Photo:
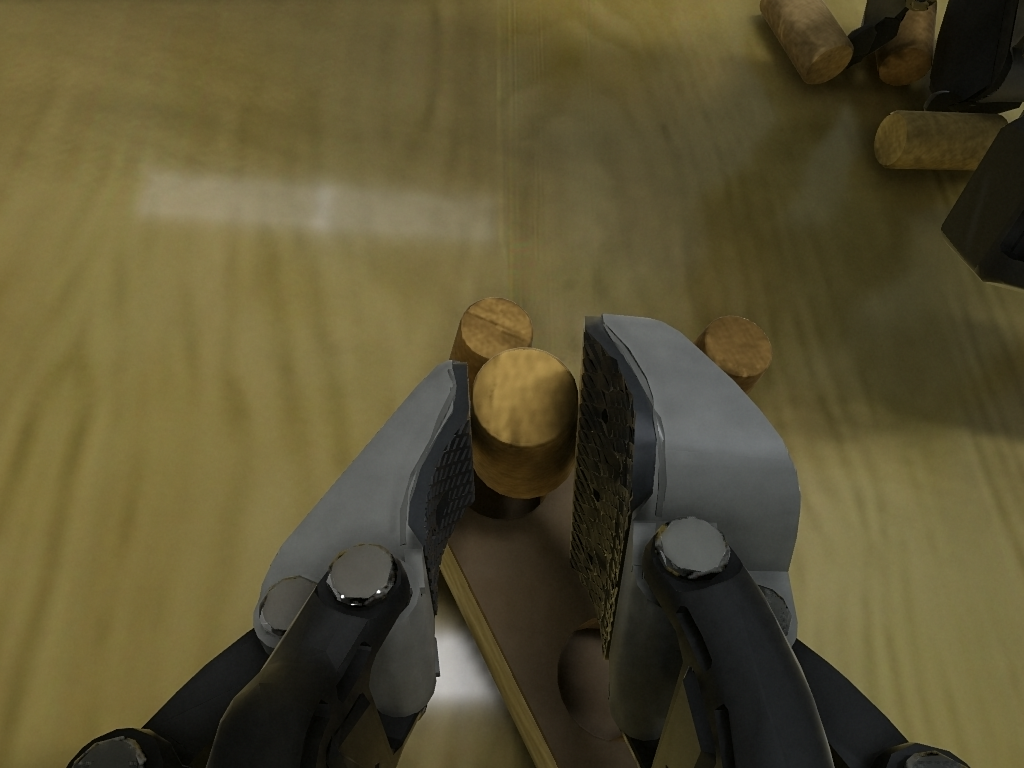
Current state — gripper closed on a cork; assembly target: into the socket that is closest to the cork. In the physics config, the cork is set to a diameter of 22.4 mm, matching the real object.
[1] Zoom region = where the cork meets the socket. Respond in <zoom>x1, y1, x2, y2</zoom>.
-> <zoom>360, 320, 620, 580</zoom>
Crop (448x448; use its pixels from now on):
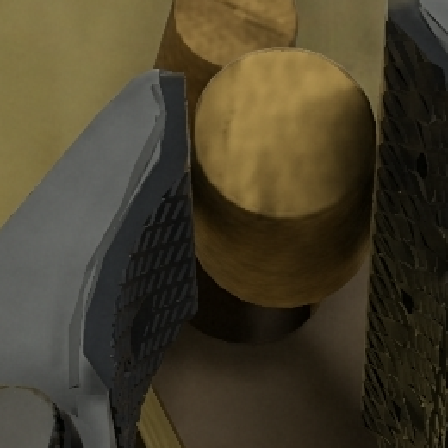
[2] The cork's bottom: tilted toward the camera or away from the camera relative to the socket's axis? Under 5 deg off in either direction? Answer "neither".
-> Away
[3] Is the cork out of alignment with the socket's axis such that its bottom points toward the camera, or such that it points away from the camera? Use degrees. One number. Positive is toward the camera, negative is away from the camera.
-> -8
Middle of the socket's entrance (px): (244, 254)
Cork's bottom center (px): (281, 215)
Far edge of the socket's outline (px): (273, 176)
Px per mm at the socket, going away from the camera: 7.3
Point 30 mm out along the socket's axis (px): (276, 160)
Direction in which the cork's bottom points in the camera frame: [0.01, 0.35, 0.94]
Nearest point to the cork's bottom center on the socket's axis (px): (258, 212)
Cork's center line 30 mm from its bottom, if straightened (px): (325, 103)
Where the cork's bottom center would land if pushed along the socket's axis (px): (265, 257)
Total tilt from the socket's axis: 10 deg
